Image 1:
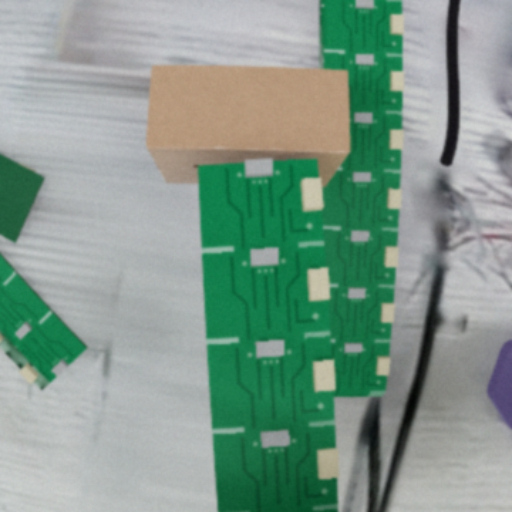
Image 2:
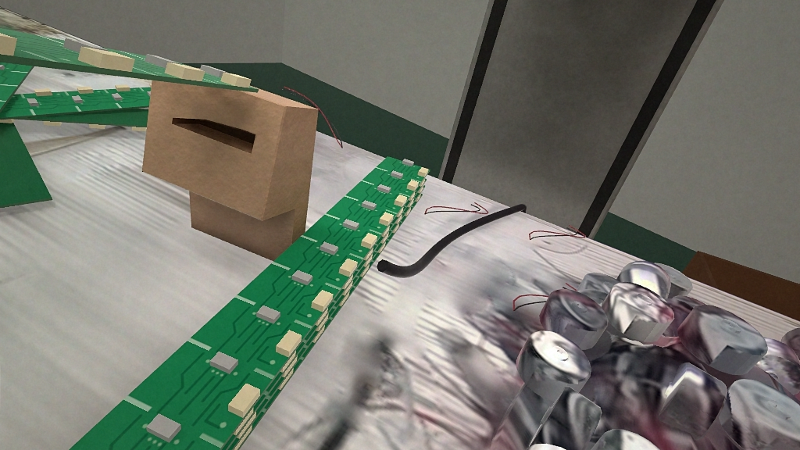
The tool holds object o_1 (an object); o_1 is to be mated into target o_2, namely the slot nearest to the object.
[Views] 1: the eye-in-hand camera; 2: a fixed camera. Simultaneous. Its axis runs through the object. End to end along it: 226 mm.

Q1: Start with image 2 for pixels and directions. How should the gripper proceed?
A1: Tilt the object's tail end 5° away from the camera, pivoting on its leading end. Shift the object 18.2 mm down in the image and 5.5 mm away from the camera. Then guide it straight in.
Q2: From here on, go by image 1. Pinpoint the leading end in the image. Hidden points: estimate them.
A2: (257, 160)
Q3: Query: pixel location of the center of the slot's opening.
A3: (251, 165)
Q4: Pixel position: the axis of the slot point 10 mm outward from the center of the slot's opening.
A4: (250, 199)
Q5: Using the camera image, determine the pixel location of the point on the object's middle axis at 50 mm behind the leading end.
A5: (270, 359)
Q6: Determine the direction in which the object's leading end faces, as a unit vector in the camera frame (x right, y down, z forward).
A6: [-0.06, -0.99, 0.12]
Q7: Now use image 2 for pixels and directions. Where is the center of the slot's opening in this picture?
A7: (212, 128)
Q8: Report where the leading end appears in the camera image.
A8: (217, 73)
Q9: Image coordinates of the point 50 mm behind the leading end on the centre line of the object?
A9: (74, 48)
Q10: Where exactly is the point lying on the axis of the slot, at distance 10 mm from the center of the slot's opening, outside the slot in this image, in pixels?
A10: (191, 128)
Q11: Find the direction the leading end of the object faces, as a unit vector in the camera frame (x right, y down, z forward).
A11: [0.18, -0.24, 0.95]
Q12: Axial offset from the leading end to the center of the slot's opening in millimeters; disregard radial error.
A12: 3.7 mm
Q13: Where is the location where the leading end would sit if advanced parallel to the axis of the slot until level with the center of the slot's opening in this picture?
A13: (224, 75)
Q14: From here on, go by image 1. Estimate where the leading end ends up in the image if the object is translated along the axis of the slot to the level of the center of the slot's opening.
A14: (257, 146)
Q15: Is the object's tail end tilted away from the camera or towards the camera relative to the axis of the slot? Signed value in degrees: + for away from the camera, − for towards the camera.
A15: 0
